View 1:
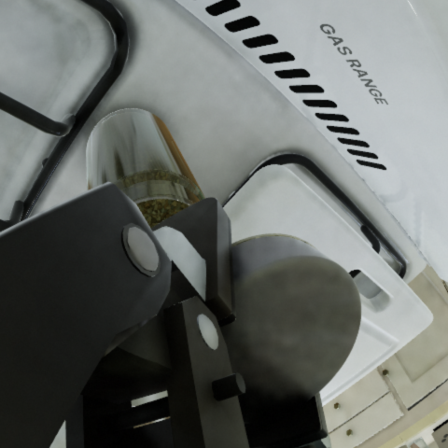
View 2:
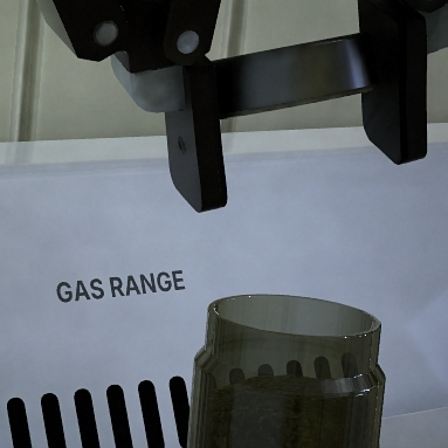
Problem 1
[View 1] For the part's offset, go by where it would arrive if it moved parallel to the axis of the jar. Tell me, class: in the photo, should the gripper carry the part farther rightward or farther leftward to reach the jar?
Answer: It should carry it farther leftward.
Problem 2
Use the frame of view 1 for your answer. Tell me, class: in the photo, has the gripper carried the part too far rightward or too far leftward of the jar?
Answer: It has carried it too far rightward.
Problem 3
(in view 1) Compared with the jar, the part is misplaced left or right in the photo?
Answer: Right
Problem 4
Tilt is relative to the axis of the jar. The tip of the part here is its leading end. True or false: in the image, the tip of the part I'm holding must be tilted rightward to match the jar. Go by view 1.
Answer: True
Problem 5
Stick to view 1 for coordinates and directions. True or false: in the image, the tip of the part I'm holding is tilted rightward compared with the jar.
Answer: False
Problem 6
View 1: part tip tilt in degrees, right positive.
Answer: -8
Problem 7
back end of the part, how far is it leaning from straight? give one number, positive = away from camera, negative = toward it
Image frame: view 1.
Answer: -15°
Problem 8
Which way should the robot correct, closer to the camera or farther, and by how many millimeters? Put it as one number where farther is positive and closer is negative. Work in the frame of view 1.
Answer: +4.4 mm
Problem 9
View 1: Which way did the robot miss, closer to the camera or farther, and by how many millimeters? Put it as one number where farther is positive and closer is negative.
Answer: -4.4 mm
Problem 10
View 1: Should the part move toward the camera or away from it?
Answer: away
